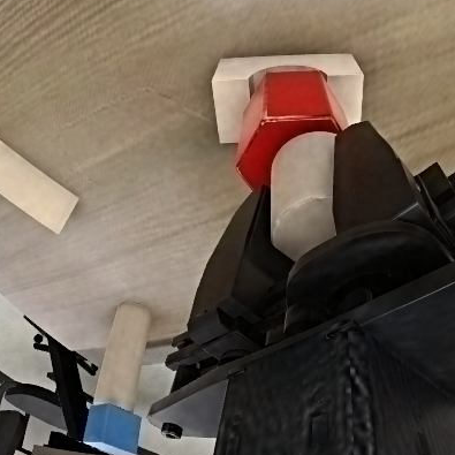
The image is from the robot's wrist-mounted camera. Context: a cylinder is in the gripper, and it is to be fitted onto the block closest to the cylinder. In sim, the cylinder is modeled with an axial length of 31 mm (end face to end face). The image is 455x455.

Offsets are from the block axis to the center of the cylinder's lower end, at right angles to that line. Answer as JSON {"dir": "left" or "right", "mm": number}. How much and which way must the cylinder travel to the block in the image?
{"dir": "left", "mm": 5.8}
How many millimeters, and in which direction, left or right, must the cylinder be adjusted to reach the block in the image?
5.8 mm, left
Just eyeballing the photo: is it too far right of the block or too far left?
It's too far right.
